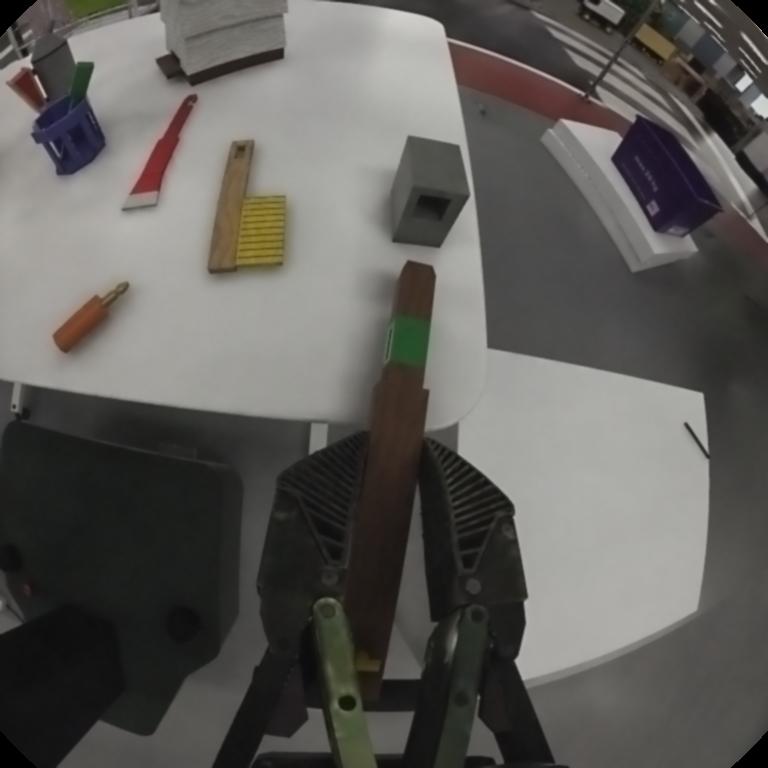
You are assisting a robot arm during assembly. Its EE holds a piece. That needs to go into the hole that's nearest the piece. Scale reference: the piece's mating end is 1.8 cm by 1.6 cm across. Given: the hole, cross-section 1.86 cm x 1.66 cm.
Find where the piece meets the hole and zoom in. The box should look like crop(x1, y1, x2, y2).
crop(310, 120, 600, 410)
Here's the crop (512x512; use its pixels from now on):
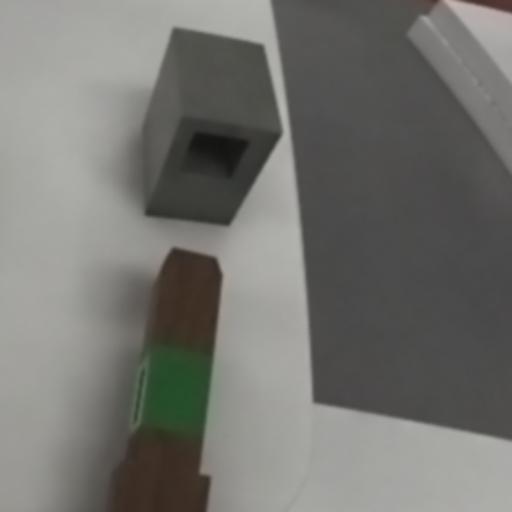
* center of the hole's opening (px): [213, 156]
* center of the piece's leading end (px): [188, 263]
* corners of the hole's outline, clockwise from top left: [194, 131], [250, 140], [230, 179], [178, 171]
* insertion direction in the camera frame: [-0.01, -0.97, 0.24]
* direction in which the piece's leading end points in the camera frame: [0.15, -0.97, 0.20]
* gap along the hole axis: 3.44 cm
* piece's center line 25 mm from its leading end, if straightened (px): [193, 344]
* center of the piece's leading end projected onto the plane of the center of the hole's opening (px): [181, 171]
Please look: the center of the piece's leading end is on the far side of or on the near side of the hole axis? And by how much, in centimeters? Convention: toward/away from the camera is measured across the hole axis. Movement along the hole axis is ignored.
0.60 cm to the far side
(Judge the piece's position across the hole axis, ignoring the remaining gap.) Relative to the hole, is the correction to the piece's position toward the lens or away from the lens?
Toward the lens
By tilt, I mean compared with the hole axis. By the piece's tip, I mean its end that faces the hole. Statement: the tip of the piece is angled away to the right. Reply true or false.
true
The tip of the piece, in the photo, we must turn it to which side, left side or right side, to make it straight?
left
